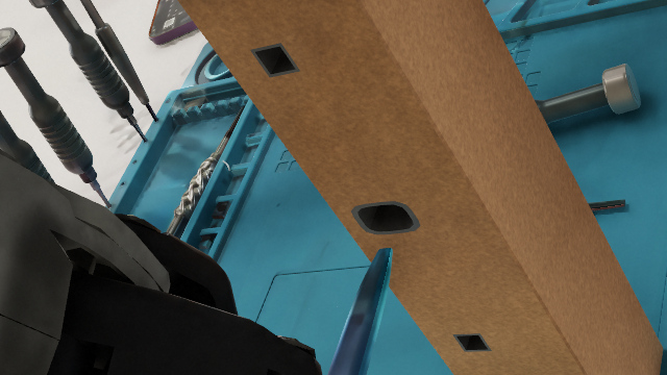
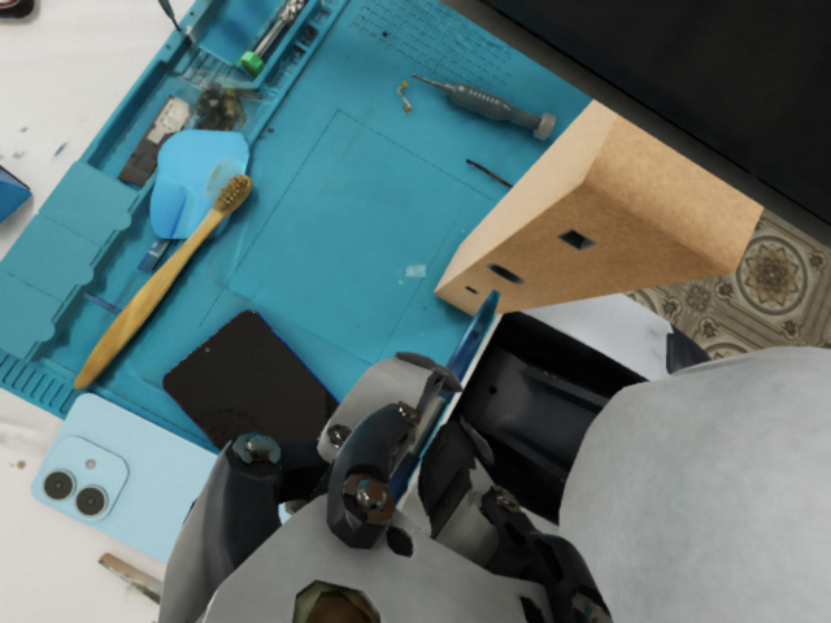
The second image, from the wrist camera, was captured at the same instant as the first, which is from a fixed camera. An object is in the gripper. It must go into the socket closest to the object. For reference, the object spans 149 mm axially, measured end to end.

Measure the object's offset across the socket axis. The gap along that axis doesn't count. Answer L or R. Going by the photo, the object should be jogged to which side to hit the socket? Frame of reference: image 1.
L
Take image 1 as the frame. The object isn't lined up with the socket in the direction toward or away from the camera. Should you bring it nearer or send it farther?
Nearer
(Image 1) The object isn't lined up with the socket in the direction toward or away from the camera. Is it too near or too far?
Too far
